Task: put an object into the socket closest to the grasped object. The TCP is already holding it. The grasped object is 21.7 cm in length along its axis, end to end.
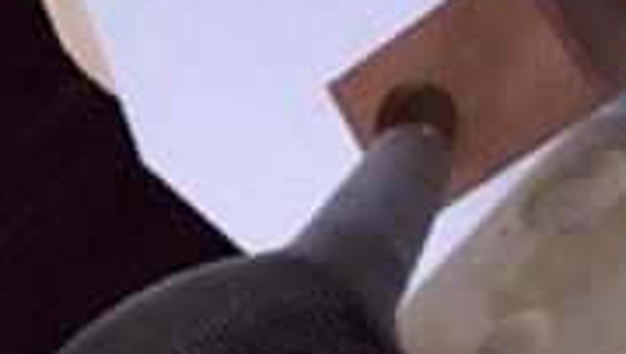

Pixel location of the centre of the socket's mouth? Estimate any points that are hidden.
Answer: [416, 122]

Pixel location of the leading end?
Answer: [413, 162]

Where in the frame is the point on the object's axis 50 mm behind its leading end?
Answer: [377, 214]

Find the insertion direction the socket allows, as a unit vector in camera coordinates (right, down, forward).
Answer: [0.38, -0.03, 0.93]

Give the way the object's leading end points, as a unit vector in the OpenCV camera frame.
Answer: [0.15, -0.31, 0.94]

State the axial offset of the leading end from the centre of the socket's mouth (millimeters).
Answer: 13.3 mm

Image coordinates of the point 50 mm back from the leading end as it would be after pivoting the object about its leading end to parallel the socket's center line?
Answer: [316, 142]

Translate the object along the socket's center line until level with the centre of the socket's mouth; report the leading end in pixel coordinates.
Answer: [433, 167]

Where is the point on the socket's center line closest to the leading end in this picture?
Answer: [395, 116]

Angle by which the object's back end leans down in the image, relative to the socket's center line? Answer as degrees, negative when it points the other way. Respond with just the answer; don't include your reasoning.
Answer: 12

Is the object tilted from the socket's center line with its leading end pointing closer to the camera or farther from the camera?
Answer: Farther

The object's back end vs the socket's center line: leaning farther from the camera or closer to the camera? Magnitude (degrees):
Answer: Closer, 17 degrees

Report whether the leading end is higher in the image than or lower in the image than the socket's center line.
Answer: Lower

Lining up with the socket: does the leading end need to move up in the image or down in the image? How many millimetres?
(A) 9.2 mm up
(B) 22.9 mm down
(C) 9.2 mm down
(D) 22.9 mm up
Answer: A

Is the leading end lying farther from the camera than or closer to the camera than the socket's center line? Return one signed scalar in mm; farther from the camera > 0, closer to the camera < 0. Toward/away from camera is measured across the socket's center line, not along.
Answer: -7.0

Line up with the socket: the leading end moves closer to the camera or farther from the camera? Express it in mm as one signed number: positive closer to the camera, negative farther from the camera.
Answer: -7.0

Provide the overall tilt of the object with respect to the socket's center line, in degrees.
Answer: 20 degrees
